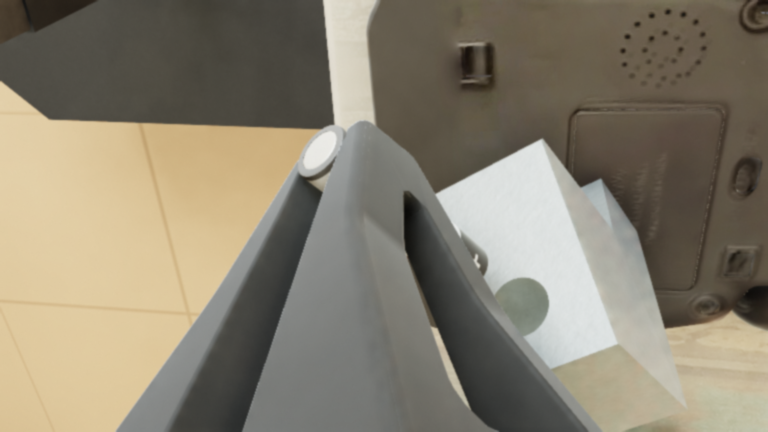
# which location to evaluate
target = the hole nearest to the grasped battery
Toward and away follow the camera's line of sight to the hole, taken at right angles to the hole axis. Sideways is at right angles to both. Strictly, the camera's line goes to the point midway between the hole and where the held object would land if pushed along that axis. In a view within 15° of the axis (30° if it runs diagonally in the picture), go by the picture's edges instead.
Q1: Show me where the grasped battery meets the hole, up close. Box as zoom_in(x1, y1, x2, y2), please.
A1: zoom_in(390, 200, 590, 400)
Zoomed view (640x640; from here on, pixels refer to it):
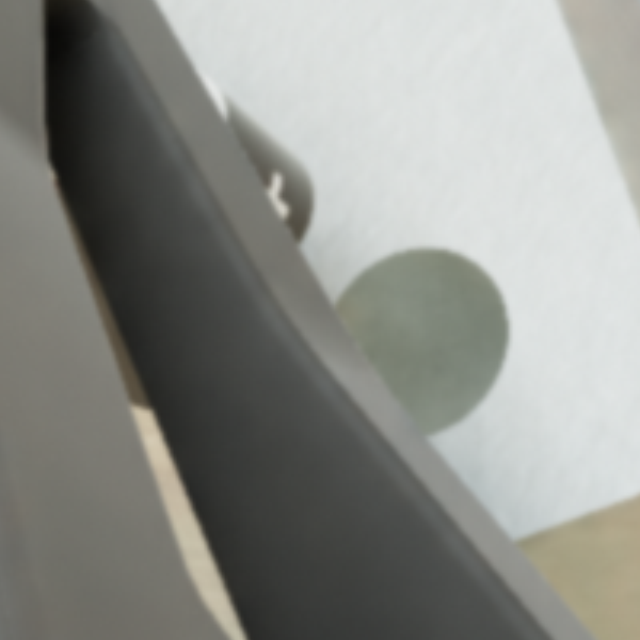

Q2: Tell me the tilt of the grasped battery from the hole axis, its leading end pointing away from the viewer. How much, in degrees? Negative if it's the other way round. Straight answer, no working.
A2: -8

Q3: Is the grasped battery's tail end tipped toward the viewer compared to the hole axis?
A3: No

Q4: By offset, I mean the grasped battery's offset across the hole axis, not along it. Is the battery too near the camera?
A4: No

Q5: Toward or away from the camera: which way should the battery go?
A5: Toward the camera

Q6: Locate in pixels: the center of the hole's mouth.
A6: x=412, y=341

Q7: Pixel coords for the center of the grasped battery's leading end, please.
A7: x=259, y=230

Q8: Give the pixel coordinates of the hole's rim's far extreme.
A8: x=345, y=288

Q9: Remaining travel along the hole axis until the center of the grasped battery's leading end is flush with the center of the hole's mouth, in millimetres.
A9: 7.6 mm

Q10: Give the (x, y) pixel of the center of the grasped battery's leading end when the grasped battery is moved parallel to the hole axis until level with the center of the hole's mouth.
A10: x=314, y=275

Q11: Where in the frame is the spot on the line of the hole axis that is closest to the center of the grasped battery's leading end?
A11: x=359, y=298

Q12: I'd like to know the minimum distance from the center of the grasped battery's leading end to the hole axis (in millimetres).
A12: 8.8 mm
